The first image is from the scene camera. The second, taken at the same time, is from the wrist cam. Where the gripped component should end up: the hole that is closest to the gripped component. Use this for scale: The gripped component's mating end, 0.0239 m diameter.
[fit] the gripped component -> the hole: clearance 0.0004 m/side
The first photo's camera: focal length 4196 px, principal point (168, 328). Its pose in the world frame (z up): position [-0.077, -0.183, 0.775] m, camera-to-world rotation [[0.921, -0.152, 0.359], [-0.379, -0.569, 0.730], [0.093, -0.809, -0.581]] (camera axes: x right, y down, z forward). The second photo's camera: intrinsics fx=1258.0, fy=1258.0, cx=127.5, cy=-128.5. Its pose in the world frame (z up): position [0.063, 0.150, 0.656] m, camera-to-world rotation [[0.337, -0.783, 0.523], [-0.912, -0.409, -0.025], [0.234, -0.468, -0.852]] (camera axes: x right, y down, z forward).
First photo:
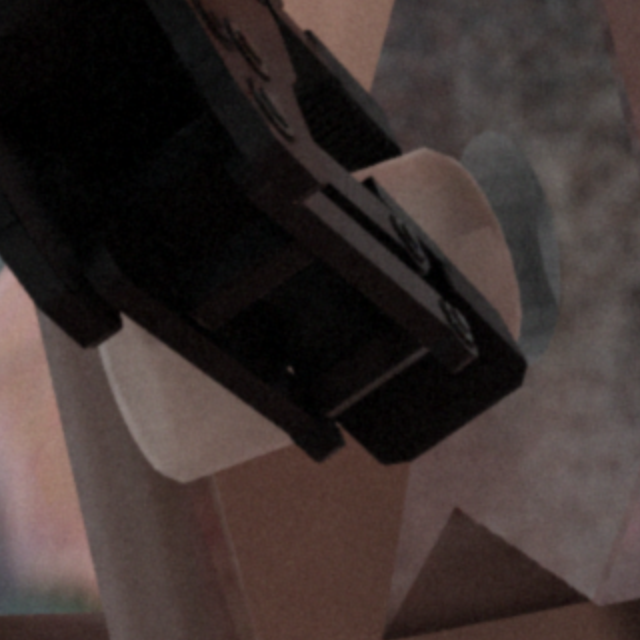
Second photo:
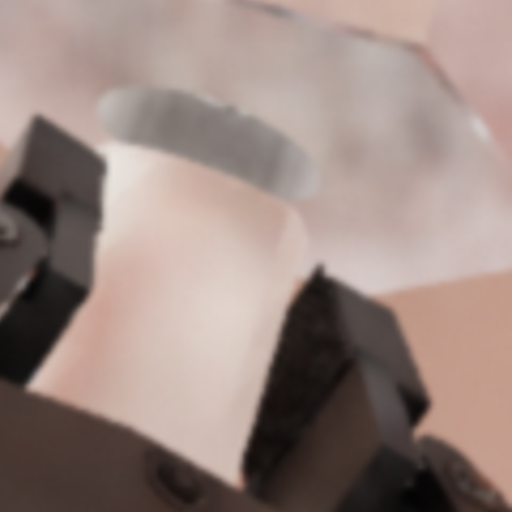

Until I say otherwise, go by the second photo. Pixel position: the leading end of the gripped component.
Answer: (199, 182)

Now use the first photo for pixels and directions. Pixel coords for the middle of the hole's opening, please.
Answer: (504, 249)

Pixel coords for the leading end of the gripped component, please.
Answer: (471, 253)

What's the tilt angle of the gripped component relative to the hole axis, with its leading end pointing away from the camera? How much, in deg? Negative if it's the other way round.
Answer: -5

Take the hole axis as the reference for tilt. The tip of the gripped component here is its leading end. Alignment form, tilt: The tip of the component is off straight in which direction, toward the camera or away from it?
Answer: The tip is off straight by 5° toward the camera.

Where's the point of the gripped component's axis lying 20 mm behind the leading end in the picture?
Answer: (298, 315)

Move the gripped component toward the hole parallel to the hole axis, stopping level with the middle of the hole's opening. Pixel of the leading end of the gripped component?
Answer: (506, 248)

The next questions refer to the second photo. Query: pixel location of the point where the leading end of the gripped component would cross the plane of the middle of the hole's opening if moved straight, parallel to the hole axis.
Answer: (211, 147)

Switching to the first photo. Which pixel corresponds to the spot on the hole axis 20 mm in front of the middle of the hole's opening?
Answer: (329, 277)

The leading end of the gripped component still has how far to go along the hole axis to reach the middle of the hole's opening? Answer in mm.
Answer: 4.1 mm

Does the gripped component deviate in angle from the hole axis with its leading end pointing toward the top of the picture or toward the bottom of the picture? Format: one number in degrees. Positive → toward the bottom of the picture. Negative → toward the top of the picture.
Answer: -10

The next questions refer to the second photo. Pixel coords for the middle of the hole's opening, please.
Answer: (206, 147)

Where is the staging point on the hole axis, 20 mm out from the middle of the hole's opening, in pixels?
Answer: (144, 331)
